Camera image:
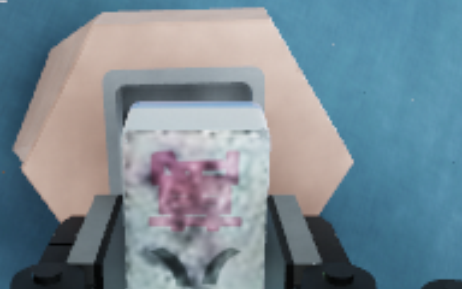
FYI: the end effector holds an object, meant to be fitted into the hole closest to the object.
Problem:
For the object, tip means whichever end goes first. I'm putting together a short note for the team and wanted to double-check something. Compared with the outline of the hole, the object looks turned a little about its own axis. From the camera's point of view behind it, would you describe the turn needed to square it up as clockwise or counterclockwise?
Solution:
Counterclockwise

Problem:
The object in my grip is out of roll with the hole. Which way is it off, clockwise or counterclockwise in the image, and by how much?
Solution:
Clockwise, by 2°.

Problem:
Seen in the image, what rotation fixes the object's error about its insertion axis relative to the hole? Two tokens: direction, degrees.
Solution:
anticlockwise 2

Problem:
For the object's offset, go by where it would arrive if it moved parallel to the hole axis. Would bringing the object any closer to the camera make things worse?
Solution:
Yes

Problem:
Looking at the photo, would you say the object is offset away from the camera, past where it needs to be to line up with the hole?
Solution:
No

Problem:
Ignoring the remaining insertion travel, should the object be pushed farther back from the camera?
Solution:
Yes.

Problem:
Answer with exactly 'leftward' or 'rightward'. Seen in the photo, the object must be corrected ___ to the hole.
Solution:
leftward
